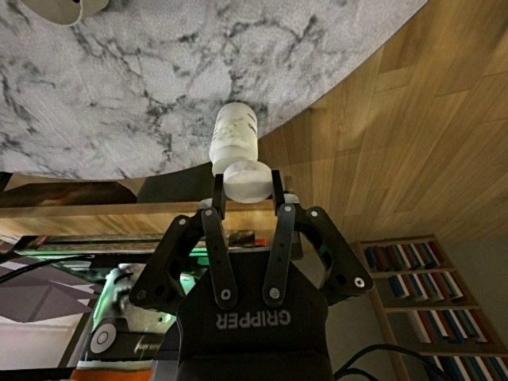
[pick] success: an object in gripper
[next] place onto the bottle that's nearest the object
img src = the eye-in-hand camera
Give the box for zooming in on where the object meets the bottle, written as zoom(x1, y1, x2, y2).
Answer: zoom(180, 80, 330, 230)
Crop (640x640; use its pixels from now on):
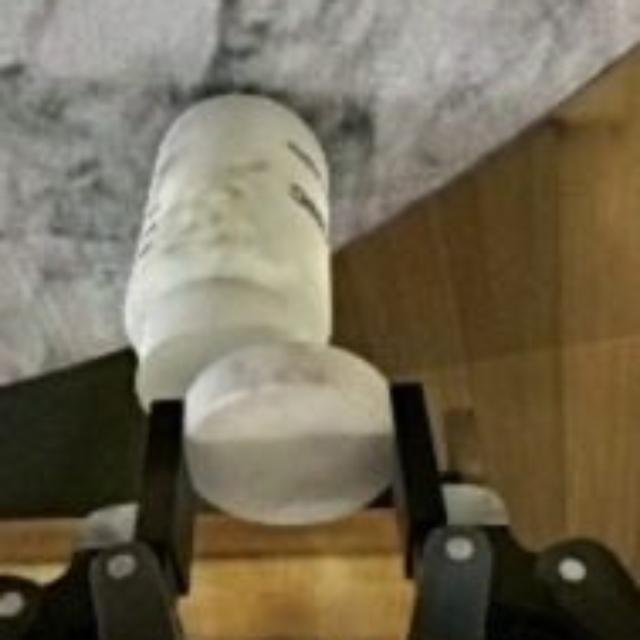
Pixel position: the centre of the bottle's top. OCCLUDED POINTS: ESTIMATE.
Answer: (222, 393)
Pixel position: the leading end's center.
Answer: (290, 419)
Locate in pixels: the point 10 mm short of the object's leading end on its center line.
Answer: (291, 454)
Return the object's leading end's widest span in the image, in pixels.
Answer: 213 px
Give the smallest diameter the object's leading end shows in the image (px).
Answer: 144 px
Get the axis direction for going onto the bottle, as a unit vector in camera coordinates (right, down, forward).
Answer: [0.00, -0.79, 0.62]
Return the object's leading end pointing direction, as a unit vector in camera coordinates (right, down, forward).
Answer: [-0.03, -0.78, 0.62]
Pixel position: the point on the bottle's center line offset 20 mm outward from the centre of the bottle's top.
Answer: (216, 459)
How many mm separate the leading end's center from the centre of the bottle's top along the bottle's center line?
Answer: 12.6 mm
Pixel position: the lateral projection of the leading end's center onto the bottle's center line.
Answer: (219, 434)
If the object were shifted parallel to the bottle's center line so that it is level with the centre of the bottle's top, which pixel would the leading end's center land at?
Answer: (291, 378)
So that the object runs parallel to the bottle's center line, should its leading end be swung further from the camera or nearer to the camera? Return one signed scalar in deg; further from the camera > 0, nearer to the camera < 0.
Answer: 0
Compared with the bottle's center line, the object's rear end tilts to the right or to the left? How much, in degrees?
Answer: right, 1°
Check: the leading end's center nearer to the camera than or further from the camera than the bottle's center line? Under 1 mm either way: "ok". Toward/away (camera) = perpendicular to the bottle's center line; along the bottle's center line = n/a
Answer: nearer
